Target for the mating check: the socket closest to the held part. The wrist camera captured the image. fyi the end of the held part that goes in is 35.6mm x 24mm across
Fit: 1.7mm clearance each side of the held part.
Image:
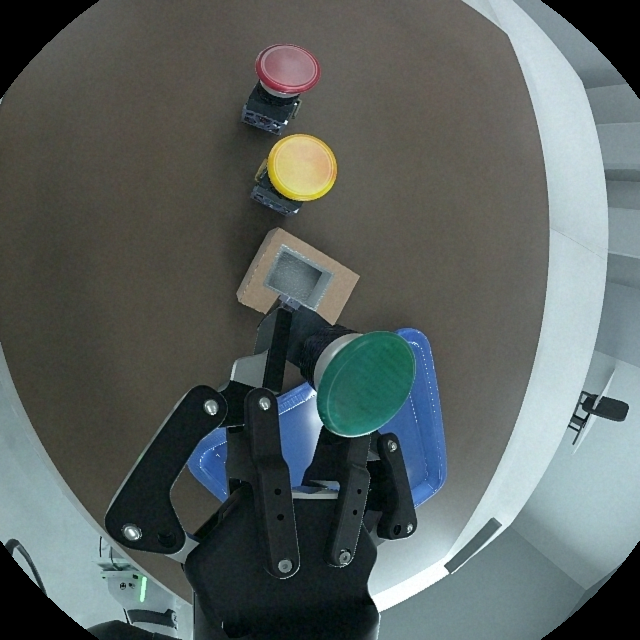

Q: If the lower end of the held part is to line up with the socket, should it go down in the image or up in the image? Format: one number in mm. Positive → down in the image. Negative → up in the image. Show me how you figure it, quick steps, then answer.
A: Leading end at (291, 327), socket at (299, 279)
Gap along the axis ≈ 31.7 mm
Pushed straight in, it lands at (279, 314)
Its miss has a component of 34.5 px down in the image
Scale that way ≈ 1.46 px/mm
Offset = 34.5 / 1.46 = 23.6 mm
So: -23.6
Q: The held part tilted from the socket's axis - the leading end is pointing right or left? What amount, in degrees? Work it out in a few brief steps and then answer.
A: Leading end at (291, 327)
50 mm back along its center line: (332, 361)
If it were straight, that would be at (322, 361)
The difference has a component of 10.5 px right
At about 2.35 px/mm, that's 10.5 / 2.35 = 4.5 mm
Its rear end leans asin(4.5 / 50) = 5° that way, so its leading end points left
So: left, 5°
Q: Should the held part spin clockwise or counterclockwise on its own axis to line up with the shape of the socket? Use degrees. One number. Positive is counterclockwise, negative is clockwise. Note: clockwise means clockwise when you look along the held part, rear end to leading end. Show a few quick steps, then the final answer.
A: Across its leading end, its midline runs from (279, 343) to (302, 311)
Matched to the socket, that would run from (282, 344) to (299, 310)
So it's rolled about 11° clockwise
So: +11
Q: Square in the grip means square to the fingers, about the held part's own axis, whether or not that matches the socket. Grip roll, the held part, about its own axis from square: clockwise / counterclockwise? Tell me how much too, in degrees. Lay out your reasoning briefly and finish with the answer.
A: Across its leading end, its midline runs from (279, 343) to (302, 311)
Square in the fingers, that would run from (282, 344) to (299, 309)
So it's rolled about 12° clockwise
So: clockwise, 12°
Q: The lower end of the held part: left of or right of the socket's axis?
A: left
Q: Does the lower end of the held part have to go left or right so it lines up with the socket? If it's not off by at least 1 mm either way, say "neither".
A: right
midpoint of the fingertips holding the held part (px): (311, 332)
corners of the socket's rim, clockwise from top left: (284, 247), (331, 274), (313, 309), (264, 284)
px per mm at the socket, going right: 1.4
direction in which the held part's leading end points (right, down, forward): [-0.43, -0.25, 0.87]
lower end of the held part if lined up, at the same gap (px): (314, 284)
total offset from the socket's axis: 27.6 mm
